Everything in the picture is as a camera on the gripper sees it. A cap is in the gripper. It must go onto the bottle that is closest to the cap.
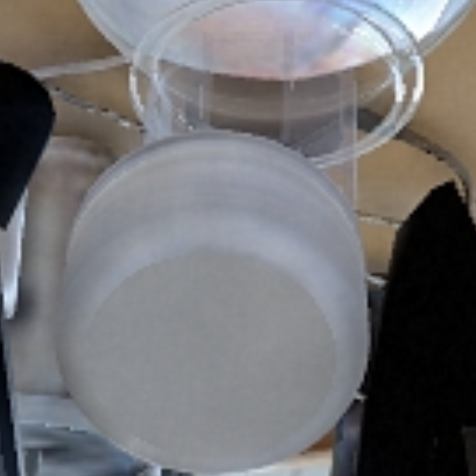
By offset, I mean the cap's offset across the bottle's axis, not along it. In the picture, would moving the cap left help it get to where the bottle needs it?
No

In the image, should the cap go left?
No

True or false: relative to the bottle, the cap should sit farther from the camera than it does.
True

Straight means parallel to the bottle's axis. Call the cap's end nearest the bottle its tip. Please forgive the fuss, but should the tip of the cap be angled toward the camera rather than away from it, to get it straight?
Yes

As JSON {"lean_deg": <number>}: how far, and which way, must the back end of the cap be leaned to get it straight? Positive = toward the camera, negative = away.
{"lean_deg": -29.3}

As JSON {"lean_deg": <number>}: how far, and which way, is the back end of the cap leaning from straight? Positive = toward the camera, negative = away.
{"lean_deg": 29.3}
